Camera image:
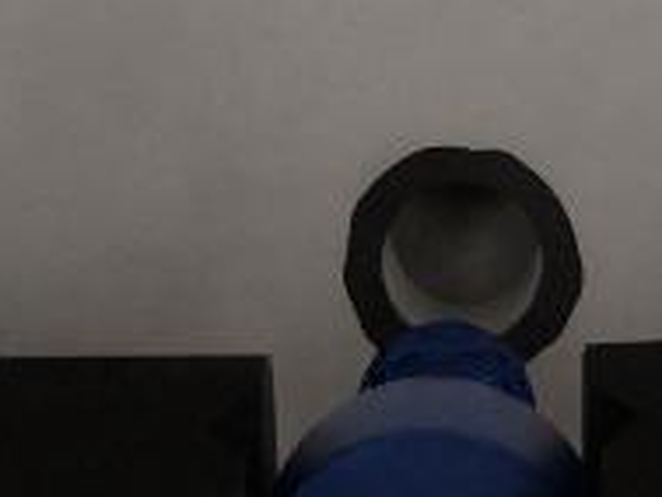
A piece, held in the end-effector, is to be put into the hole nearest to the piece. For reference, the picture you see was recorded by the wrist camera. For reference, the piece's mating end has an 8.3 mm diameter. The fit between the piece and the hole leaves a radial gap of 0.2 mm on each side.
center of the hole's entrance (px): (461, 264)
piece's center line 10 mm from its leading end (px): (440, 471)
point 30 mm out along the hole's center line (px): (445, 416)
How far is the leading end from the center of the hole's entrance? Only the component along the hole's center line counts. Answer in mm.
Unclear from nearly end-on: roughly 19 to 33 mm. A look from the side would settle it.
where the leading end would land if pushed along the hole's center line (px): (457, 305)
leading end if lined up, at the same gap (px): (451, 361)
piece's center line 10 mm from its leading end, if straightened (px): (438, 477)
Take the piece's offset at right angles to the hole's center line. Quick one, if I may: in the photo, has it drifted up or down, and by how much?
Down, 2 mm
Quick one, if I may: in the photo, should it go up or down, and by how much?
Up, 2 mm
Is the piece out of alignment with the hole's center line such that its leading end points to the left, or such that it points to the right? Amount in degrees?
0 degrees
